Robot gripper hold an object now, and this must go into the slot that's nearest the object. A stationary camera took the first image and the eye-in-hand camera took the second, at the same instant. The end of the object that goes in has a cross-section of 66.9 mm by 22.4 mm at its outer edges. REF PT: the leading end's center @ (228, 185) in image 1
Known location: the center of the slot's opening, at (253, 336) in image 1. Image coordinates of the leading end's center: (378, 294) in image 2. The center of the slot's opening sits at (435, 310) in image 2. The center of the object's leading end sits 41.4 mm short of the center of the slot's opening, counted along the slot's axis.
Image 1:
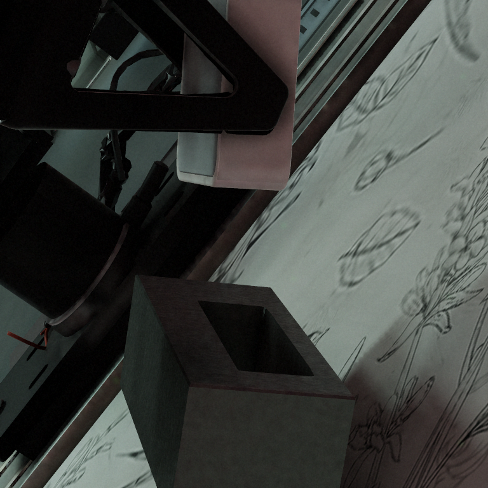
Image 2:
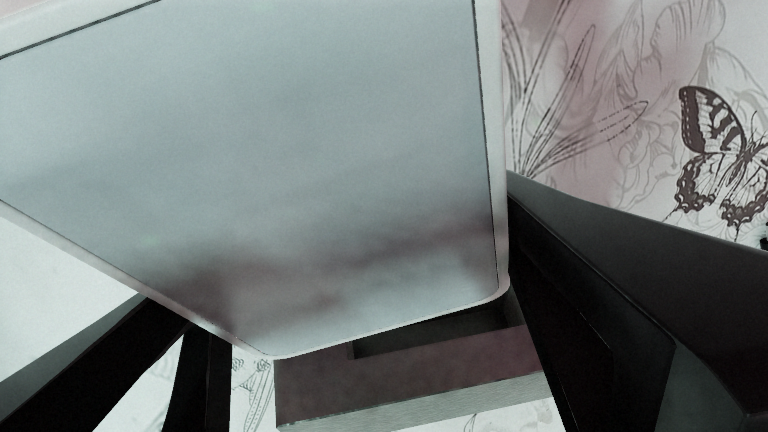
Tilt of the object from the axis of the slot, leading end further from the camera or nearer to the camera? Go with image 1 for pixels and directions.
Nearer

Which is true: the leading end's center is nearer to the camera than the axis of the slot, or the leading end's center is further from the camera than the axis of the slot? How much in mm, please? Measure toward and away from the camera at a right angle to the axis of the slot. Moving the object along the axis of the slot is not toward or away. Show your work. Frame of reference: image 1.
Image 1: leading end at (228, 185), slot at (253, 336)
Image 2: leading end at (378, 294), slot at (435, 310)
Let g be the gap along the axis, d the offset away from image 1's camera, and s the offset to the right in image 1
s ≈ -14.6 mm
In image 1 it looks 44.4 mm out along the axis: 0.96 g + 0.28 d = 44.4
In image 2 it looks -15.9 mm across the axis (right is positive): -1.0 d - 0.06 s = -15.9
Solving: g = 41.4 mm, d = 16.8 mm
=> Further, 16.8 mm

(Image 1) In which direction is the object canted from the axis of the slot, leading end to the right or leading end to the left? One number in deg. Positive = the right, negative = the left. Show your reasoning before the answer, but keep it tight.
Leading end at (228, 185)
50 mm back along its center line: (238, 22)
If it were straight, that would be at (254, 24)
The difference has a component of 16.1 px to the left
At about 3.3 px/mm, that's 16.1 / 3.3 = 4.9 mm
Its rear end leans asin(4.9 / 50) = 6° that way, so its leading end points to the right
=> 6

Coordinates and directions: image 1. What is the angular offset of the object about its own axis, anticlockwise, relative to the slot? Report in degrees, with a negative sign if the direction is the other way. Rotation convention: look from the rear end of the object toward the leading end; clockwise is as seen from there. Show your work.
Across its leading end, its midline runs from (194, 183) to (263, 187)
Matched to the slot, that would run from (194, 183) to (263, 187)
So it's rolled about 0°
=> 0

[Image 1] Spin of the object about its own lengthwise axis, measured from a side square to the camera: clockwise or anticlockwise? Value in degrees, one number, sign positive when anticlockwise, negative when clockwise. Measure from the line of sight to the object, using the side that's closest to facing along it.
12

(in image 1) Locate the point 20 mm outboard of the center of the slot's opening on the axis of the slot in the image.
(263, 273)

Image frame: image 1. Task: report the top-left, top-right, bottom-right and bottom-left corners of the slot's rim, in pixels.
(197, 300), (266, 306), (316, 377), (238, 370)

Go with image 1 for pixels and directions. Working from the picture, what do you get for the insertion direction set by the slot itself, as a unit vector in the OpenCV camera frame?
[-0.15, 0.96, 0.23]

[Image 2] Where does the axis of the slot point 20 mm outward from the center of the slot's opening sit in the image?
(437, 284)

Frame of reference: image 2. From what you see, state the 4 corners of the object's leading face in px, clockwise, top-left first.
(273, 288), (473, 229), (499, 300), (278, 361)

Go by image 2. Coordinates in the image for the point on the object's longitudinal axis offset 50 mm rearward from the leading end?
(311, 195)

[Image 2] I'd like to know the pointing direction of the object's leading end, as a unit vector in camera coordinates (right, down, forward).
[0.24, 0.50, 0.83]

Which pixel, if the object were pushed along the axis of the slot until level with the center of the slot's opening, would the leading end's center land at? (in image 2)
(387, 348)

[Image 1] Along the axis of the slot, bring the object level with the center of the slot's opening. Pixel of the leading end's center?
(208, 313)

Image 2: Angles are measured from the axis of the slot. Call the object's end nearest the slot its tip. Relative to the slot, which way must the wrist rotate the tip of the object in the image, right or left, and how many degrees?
Left, 10 degrees

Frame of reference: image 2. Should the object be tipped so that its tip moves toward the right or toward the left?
Its tip should move toward the left.
